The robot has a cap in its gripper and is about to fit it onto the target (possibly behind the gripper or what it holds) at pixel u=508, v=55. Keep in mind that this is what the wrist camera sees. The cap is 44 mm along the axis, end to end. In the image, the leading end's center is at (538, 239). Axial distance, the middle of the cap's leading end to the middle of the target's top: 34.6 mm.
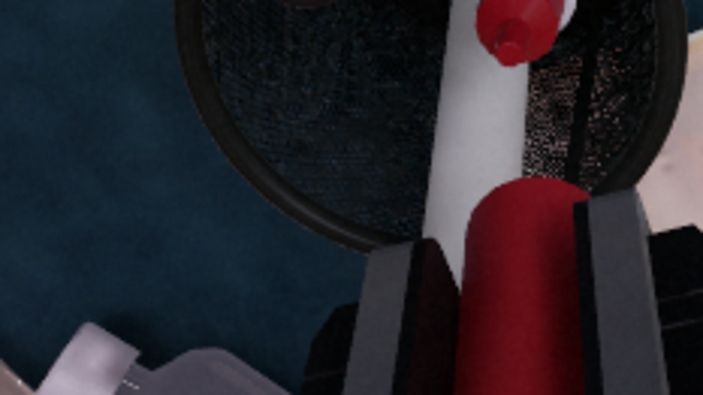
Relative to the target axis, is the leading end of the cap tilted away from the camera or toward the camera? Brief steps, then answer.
Leading end at (538, 239)
20 mm back along its center line: (533, 335)
If it were straight, that would be at (517, 337)
The difference has a component of 6.1 px toward the camera
At about 7.67 px/mm, that's 6.1 / 7.67 = 0.8 mm
Its back end leans asin(0.8 / 20) = 2° that way, so its leading end points away from the camera
Final answer: Away
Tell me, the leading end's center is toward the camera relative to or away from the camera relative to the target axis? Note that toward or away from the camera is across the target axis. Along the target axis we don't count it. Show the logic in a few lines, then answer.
Leading end at (538, 239), target at (508, 55)
Gap along the axis ≈ 34.6 mm
Pushed straight on, it lands at (566, 112)
Its miss has a component of 39.7 px away from the camera
Scale that way ≈ 6.34 px/mm
Offset = 39.7 / 6.34 = 6.3 mm
Final answer: Away
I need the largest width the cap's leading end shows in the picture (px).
146 px
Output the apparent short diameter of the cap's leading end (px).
126 px
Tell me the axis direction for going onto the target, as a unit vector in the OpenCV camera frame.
[0.18, -0.40, 0.90]
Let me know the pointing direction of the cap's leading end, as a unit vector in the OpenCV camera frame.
[0.09, -0.39, 0.92]
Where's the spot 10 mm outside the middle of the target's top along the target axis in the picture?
(498, 85)
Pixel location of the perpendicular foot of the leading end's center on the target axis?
(470, 174)
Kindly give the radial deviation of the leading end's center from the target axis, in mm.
11.7 mm
